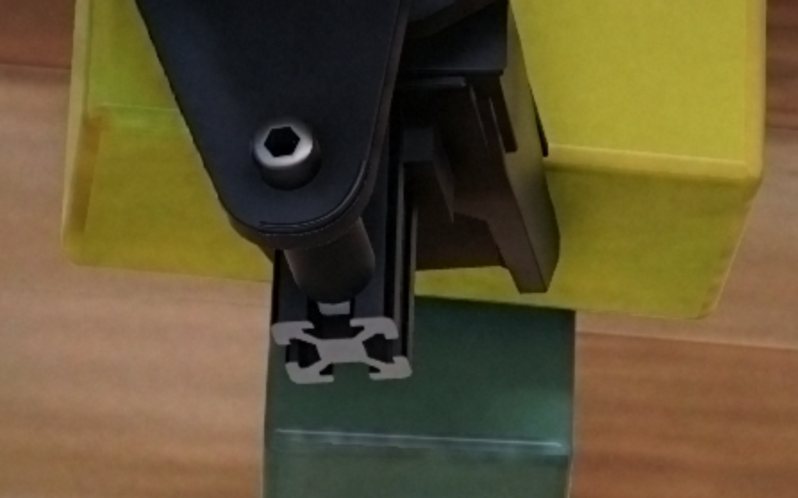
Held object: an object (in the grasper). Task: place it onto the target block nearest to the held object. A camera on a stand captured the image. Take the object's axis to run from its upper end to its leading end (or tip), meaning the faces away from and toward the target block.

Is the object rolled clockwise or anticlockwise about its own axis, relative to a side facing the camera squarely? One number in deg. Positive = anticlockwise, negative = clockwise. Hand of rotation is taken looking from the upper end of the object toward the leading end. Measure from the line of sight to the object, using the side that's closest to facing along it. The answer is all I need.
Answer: +10.6
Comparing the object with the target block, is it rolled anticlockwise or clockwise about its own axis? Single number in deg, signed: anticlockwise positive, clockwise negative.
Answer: +1.4
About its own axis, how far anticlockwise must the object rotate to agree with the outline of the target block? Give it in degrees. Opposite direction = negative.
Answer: -1.4
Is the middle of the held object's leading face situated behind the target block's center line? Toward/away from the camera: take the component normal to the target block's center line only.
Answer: yes
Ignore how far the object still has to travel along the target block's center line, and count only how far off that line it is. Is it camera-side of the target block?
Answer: No.
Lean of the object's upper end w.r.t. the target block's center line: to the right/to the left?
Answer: right
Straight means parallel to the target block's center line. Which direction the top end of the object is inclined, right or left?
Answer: It is inclined to the right.
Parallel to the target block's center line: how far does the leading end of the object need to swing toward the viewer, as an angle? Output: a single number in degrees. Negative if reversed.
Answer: +14.8
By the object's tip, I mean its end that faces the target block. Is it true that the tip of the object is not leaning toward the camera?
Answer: Yes
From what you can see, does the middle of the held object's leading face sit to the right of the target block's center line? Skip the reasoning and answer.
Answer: no
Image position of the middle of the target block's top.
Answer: (423, 327)
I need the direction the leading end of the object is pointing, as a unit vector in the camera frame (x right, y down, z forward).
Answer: [-0.13, 0.42, 0.90]
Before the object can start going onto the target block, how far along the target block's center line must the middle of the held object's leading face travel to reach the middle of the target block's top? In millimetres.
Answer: 7 mm
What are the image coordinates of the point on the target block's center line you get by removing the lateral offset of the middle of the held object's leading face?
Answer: (426, 277)
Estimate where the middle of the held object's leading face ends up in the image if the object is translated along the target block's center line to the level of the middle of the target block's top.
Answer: (389, 212)
